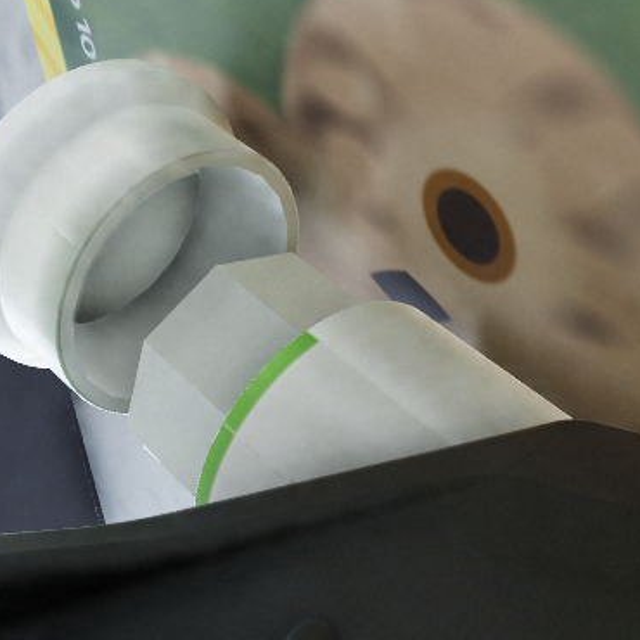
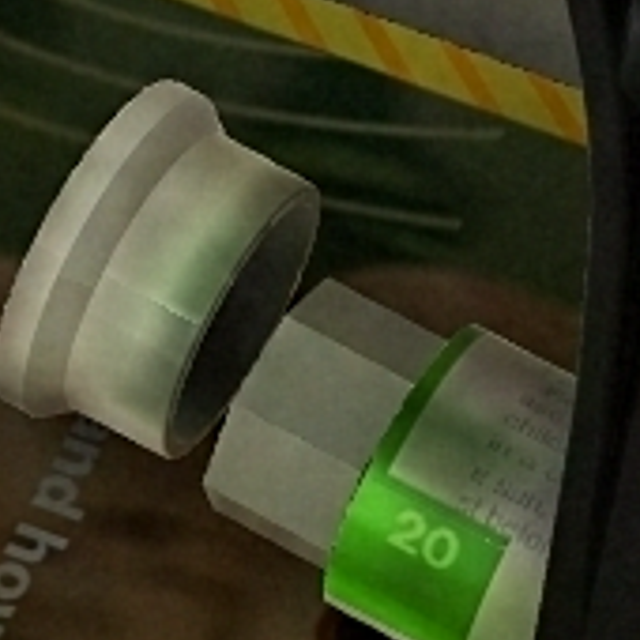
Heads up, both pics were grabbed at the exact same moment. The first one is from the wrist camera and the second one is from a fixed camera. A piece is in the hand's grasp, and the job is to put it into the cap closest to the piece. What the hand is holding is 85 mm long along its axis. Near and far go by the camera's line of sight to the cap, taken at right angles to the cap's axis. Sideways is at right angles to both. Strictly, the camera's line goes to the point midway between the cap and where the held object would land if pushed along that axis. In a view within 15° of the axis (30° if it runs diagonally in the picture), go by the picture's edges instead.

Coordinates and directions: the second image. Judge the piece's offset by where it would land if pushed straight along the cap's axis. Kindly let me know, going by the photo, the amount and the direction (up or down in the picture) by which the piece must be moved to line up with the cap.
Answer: Up, 4.6 mm
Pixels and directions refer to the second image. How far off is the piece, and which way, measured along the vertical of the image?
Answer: 4.6 mm toward the bottom
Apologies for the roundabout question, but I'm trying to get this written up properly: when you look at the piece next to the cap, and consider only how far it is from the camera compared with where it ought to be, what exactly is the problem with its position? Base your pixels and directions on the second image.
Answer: It's too close to the camera
